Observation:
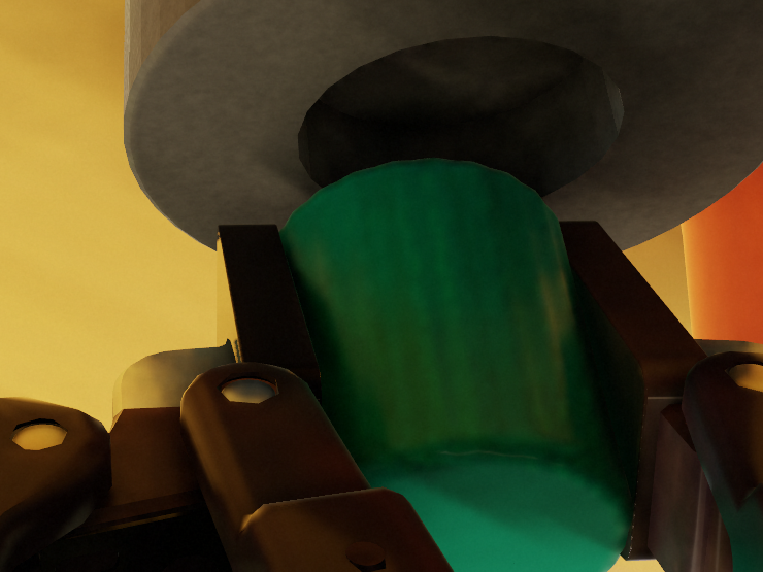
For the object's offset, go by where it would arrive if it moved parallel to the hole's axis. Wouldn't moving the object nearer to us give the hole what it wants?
Yes
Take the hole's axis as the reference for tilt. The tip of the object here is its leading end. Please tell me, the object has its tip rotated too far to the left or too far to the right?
Too far to the left.
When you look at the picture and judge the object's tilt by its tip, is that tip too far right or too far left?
The tip is too far left.
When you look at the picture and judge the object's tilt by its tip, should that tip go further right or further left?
The tip should go further right.
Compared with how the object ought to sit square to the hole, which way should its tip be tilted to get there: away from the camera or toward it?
Toward it
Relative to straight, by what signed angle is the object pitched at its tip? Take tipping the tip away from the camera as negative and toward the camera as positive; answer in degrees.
-13°
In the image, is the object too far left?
Yes
